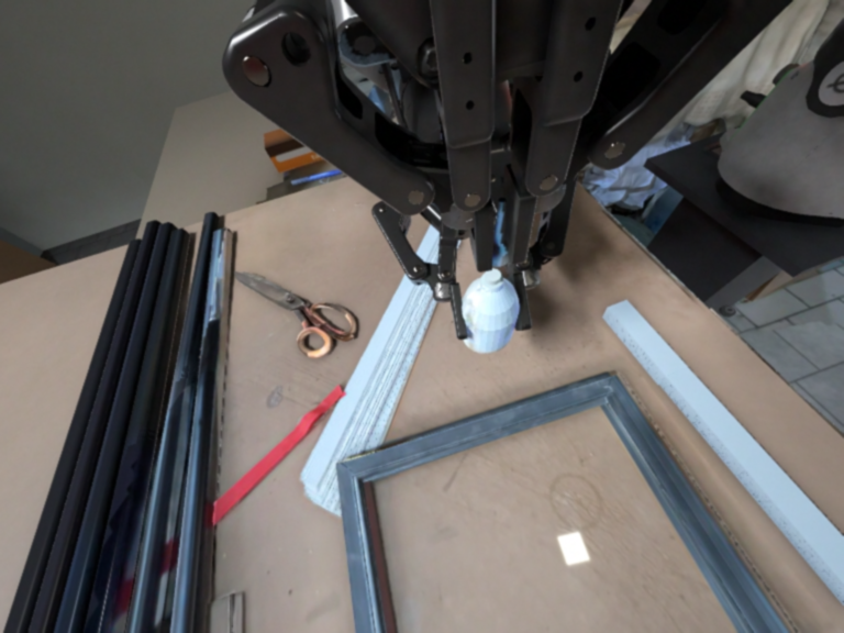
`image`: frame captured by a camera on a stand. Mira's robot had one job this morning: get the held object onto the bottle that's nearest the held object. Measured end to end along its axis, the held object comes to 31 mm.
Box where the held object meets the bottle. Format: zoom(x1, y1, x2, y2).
zoom(380, 160, 570, 350)
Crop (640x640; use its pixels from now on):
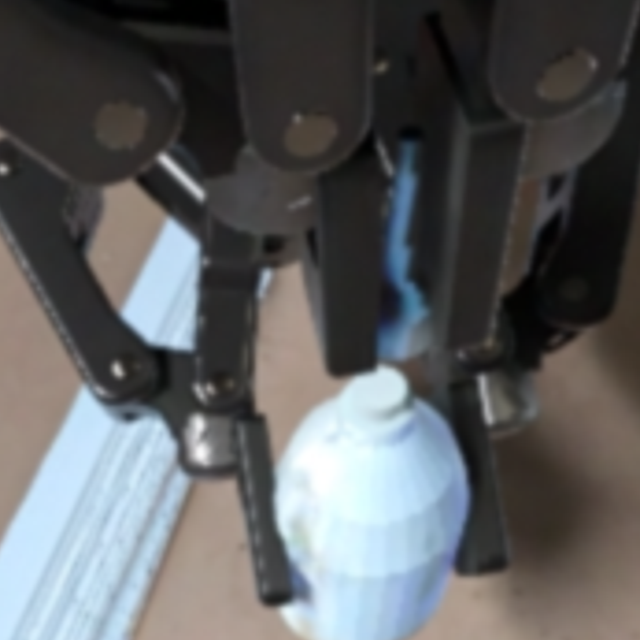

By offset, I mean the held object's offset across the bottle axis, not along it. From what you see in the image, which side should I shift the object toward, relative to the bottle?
The left

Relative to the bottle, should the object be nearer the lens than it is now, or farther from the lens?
Farther

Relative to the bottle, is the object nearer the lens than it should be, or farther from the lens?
Nearer

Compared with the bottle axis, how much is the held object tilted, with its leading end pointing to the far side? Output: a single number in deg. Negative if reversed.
-1

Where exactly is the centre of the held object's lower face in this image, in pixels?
(394, 324)

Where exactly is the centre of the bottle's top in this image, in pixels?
(379, 387)

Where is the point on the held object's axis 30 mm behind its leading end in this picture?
(412, 146)

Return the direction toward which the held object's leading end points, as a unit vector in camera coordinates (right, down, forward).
[0.15, 0.51, 0.85]

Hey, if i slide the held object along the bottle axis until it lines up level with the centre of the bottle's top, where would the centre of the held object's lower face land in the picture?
(382, 425)

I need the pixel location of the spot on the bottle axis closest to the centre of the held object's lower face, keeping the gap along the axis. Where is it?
(390, 282)

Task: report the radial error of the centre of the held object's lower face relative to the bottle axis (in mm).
7.9 mm
